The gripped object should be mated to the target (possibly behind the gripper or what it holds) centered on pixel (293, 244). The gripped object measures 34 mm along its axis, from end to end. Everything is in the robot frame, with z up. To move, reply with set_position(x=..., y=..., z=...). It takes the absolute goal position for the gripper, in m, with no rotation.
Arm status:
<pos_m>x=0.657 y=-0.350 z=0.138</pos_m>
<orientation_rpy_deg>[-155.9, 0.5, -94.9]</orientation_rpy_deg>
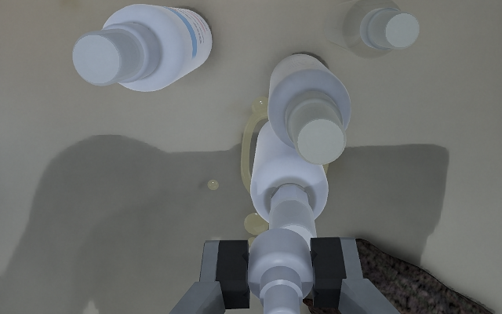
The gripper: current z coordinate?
0.138 m
